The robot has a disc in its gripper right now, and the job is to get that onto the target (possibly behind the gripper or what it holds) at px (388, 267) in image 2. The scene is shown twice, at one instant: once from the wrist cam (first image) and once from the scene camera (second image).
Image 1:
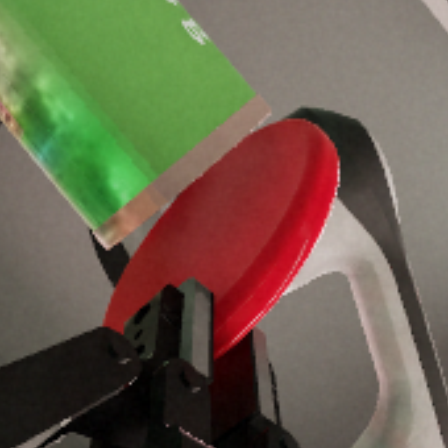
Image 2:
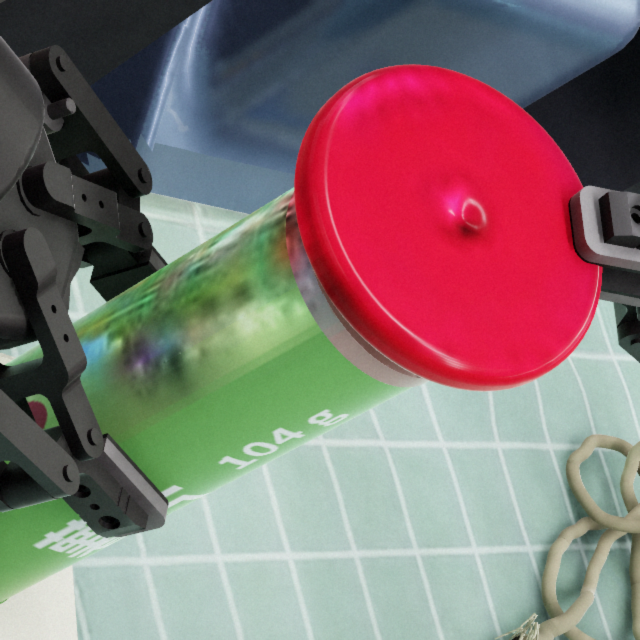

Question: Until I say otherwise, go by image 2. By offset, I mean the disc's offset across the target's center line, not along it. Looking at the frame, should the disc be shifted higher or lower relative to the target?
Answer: Lower
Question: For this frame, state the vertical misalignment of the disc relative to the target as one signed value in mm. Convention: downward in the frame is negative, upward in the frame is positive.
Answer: +1.0 mm
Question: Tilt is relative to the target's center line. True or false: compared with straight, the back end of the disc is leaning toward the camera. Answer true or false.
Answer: true
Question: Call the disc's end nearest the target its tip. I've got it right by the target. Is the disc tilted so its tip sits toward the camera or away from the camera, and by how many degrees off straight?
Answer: Tip away from the camera, 15°
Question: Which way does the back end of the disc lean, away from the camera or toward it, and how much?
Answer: Toward the camera, 15 degrees.
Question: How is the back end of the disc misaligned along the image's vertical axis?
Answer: Tilted up
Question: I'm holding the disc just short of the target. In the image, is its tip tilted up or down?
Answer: Down
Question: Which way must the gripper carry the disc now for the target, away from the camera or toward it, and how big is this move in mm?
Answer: Toward the camera, 10.3 mm.
